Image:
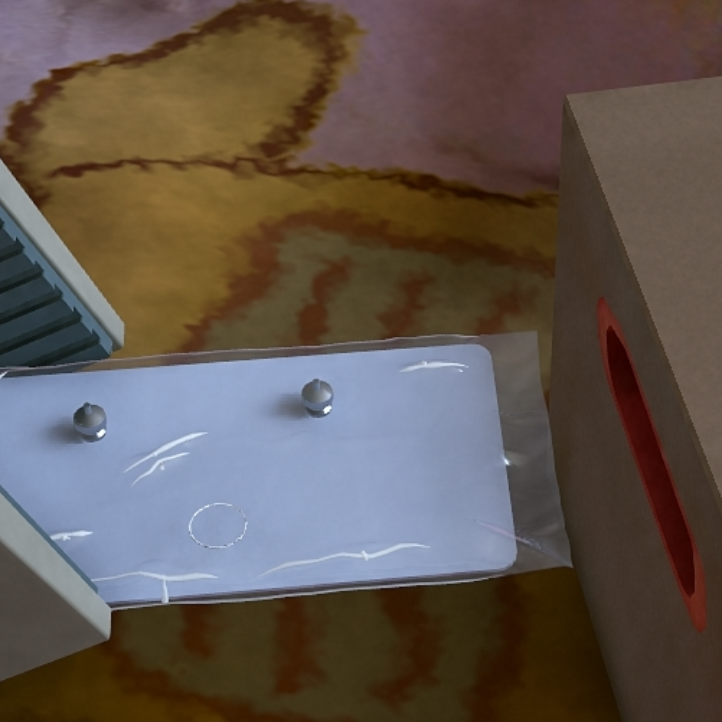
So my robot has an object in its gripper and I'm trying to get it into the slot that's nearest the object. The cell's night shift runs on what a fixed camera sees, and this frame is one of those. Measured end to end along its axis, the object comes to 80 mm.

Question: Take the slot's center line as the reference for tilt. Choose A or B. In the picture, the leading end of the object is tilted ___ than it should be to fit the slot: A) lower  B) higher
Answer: A
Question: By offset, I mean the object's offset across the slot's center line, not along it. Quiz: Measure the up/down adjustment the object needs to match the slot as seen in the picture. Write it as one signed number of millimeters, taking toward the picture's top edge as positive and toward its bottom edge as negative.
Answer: -2.7 mm
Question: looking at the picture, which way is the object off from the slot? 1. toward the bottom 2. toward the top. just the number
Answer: 2
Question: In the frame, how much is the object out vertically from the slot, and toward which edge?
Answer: 2.7 mm, toward the top edge
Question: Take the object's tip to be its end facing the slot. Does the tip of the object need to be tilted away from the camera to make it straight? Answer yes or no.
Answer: yes
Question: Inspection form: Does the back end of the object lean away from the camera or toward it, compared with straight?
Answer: The back end leans 6° away from the camera.
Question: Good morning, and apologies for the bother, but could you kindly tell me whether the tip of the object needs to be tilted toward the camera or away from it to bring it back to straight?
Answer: Away
